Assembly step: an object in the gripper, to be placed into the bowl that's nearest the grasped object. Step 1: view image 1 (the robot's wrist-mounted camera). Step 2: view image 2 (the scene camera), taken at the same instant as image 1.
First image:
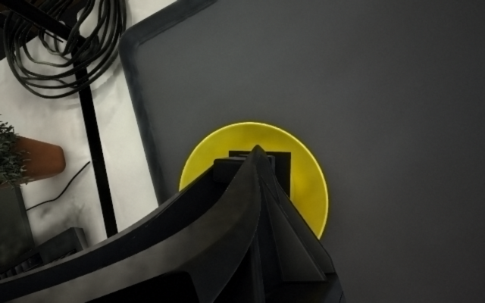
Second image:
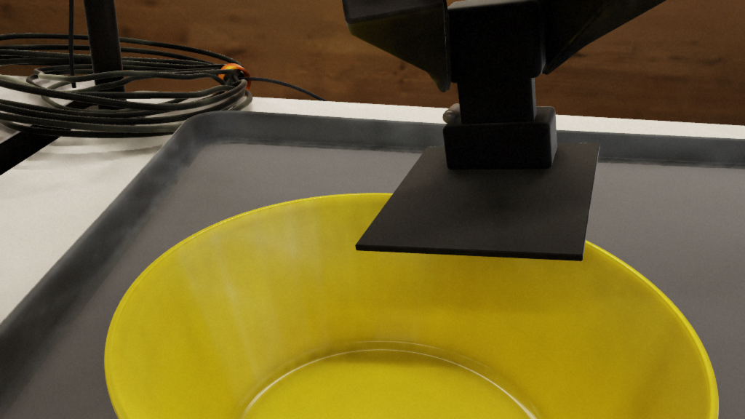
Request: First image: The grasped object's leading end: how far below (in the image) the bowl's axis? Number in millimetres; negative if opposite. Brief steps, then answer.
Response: Leading end at (257, 188), bowl at (245, 196)
Gap along the axis ≈ 35.4 mm
Pushed straight in, it lands at (261, 183)
Its miss has a component of 13.6 px up in the image
Scale that way ≈ 0.87 px/mm
Offset = 13.6 / 0.87 = 15.6 mm
Final answer: -15.6

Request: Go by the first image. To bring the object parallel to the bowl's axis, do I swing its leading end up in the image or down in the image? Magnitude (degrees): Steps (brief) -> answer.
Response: Leading end at (257, 188)
10 mm back along its center line: (253, 191)
If it were straight, that would be at (255, 190)
The difference has a component of 1.1 px down in the image
At about 1.15 px/mm, that's 1.1 / 1.15 = 1.0 mm
Its tail end leans asin(1.0 / 10) = 6° that way, so its leading end points up in the image
Final answer: down, 6°

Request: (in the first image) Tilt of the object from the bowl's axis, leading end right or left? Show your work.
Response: Leading end at (257, 188)
10 mm back along its center line: (253, 191)
If it were straight, that would be at (255, 190)
The difference has a component of 2.3 px left
At about 1.12 px/mm, that's 2.3 / 1.12 = 2.1 mm
Its tail end leans asin(2.1 / 10) = 12° that way, so its leading end points right
Final answer: right
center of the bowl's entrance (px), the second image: (407, 305)
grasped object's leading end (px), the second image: (488, 194)
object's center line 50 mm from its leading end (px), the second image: (472, 29)
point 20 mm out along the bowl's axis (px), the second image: (412, 249)
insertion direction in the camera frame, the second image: [-0.05, 0.91, 0.42]
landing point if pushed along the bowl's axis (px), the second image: (474, 292)

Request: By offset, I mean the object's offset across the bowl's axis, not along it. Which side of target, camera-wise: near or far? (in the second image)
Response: Far.

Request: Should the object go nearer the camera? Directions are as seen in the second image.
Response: Yes
